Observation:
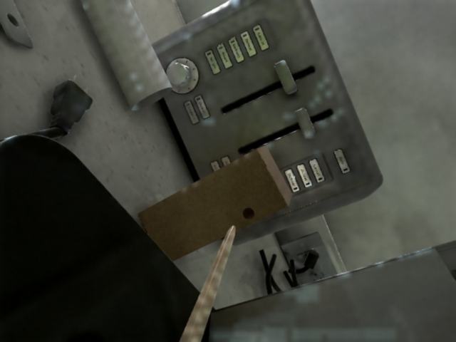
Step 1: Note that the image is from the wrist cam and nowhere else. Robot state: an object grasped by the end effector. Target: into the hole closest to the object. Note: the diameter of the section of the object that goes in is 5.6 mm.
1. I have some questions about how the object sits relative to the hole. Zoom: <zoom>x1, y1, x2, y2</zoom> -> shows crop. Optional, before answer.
<zoom>200, 180, 300, 280</zoom>
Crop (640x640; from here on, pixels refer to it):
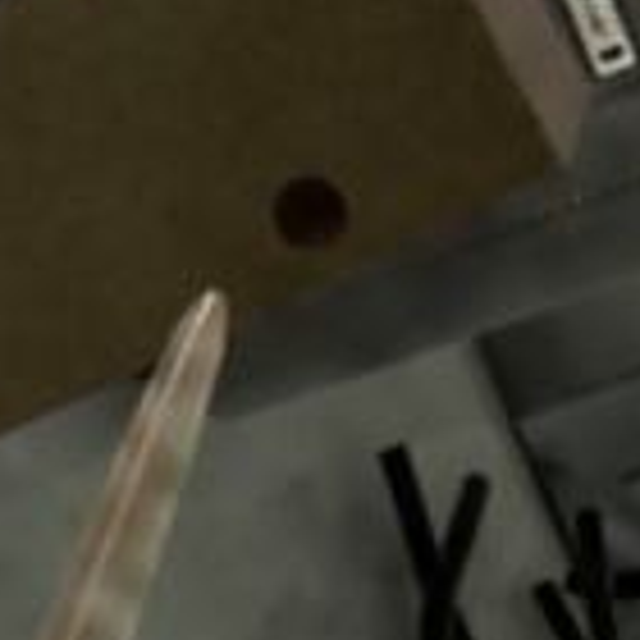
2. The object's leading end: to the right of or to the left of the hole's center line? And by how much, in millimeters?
4.0 mm left
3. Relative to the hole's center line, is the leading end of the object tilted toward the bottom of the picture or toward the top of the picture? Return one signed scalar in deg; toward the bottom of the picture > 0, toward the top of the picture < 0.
-1
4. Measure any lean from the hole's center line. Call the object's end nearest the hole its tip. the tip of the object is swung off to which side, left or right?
left
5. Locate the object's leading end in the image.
(213, 300)
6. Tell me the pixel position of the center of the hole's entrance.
(309, 213)
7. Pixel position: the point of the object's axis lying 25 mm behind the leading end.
(180, 387)
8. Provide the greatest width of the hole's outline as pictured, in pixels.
76
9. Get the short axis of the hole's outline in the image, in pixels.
71
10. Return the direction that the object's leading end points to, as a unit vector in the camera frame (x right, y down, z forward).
[0.13, -0.15, 0.98]
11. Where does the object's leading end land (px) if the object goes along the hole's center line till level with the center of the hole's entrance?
(275, 225)
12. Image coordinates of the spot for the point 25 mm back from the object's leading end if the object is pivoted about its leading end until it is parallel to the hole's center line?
(148, 379)
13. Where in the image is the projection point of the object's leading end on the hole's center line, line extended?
(252, 286)
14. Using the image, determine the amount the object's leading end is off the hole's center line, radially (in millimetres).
4.4
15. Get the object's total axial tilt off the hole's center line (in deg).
7
